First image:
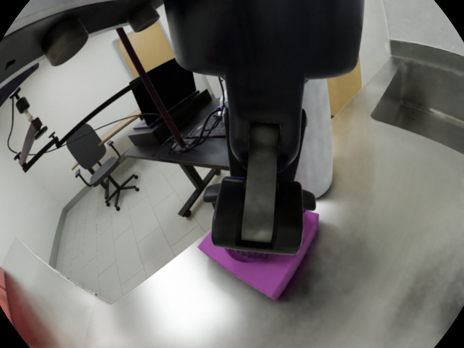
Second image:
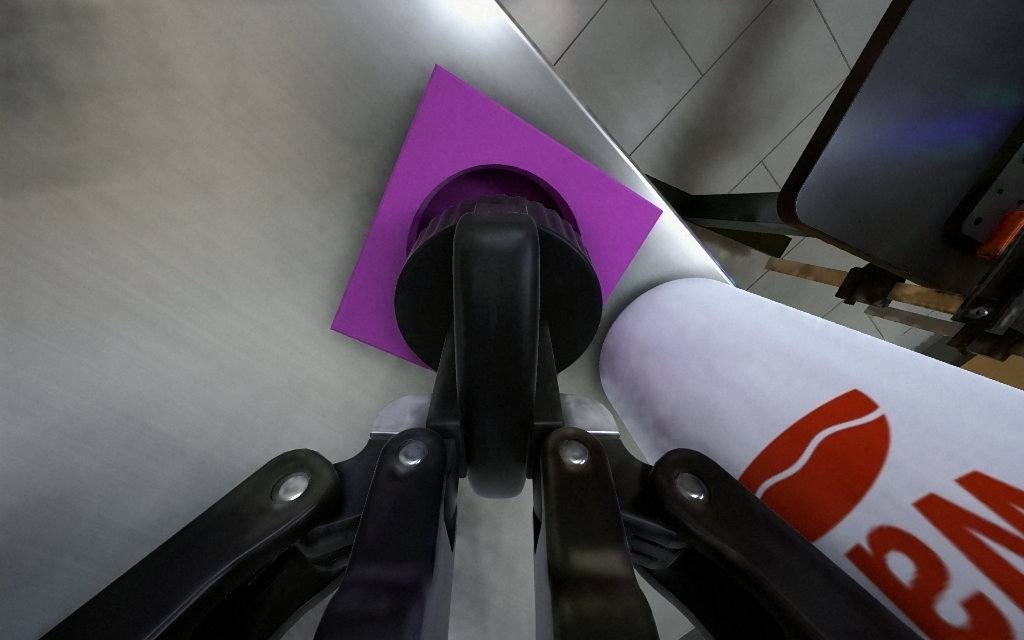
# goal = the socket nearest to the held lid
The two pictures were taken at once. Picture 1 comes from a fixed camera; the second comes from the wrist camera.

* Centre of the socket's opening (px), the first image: (252, 232)
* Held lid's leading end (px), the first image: (257, 227)
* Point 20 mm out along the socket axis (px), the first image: (246, 223)
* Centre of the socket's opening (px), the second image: (496, 260)
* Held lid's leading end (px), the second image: (500, 286)
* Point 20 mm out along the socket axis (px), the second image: (499, 271)
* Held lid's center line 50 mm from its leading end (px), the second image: (497, 386)
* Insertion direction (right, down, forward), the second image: [-0.09, -0.35, 0.93]
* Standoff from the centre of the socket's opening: 10 mm
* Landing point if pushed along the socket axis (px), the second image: (499, 280)
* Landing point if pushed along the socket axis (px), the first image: (259, 231)
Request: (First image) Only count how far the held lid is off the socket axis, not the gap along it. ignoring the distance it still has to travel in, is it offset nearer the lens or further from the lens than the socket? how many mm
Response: nearer the lens, 3 mm
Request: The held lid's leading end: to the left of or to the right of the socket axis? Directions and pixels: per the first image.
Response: Right
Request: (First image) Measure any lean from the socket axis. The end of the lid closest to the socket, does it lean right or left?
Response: It leans left.
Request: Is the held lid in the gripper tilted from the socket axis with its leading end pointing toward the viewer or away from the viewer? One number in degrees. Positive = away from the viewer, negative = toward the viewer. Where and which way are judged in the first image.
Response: +12
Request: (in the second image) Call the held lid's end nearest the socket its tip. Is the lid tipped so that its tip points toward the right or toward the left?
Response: Its tip points toward the right.
